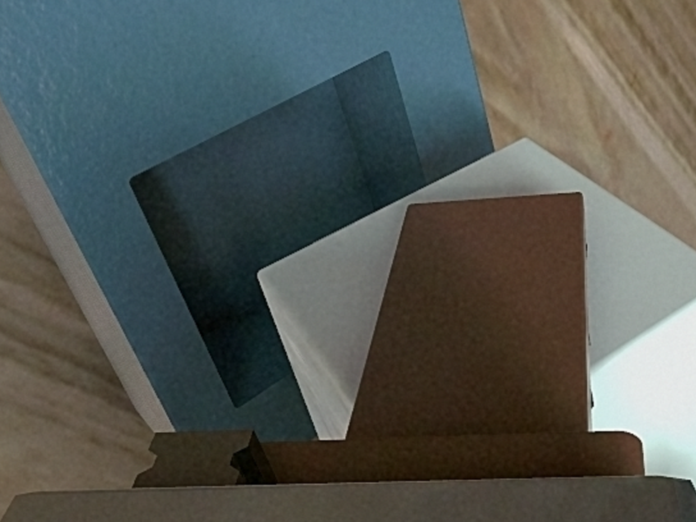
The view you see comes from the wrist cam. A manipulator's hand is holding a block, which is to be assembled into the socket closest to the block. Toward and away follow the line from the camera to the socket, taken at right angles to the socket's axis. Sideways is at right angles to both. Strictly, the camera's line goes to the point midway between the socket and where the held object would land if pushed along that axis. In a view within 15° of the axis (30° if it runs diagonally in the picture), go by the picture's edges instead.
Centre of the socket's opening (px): (312, 228)
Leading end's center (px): (425, 306)
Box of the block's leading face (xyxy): [254, 133, 551, 470]
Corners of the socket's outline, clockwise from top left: (127, 179), (388, 49), (449, 265), (235, 410)
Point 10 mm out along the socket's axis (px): (338, 244)
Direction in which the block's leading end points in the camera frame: [-0.55, -0.42, 0.72]
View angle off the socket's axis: 36°
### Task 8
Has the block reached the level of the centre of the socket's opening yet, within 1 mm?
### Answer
No
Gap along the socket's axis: 29.8 mm
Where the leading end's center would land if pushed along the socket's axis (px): (341, 255)
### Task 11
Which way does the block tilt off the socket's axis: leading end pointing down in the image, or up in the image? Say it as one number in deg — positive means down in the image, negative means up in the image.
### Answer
-11
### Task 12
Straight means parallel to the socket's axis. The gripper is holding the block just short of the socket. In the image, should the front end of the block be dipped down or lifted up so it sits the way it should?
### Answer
down
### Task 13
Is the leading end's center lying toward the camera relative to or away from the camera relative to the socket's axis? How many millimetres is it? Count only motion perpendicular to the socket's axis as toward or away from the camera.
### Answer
10.0 mm away
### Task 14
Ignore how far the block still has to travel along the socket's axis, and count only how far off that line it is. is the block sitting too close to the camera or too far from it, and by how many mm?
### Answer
too far from the camera, 10.0 mm
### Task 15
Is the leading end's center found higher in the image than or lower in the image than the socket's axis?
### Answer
Lower
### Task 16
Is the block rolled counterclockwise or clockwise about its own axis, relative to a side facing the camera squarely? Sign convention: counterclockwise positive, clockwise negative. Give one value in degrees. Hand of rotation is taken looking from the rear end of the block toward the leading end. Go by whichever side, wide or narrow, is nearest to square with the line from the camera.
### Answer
-22
